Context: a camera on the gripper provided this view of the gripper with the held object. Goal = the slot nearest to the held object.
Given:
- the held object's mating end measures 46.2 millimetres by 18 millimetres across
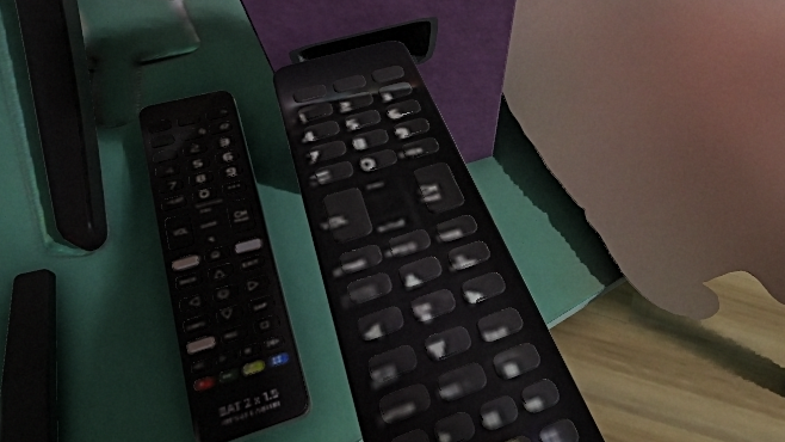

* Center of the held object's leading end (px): (343, 71)
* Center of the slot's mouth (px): (369, 55)
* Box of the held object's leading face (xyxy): [278, 39, 398, 101]
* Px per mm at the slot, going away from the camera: 2.1
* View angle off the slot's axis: 47 deg
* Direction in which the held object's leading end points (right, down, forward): [-0.37, -0.79, 0.49]
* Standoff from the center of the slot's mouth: 3.8 mm
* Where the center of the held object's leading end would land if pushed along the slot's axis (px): (340, 63)

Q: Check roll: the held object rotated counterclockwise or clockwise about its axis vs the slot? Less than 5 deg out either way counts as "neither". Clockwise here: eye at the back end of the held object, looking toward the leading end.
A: neither

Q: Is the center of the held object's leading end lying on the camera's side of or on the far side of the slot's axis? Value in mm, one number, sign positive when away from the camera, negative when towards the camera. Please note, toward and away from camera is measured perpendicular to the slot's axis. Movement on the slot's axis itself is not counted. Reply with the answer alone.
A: -0.6

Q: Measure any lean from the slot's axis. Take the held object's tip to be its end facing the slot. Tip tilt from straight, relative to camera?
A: 12° away from the camera.

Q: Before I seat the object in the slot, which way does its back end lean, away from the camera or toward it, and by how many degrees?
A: Toward the camera, by 12 degrees.
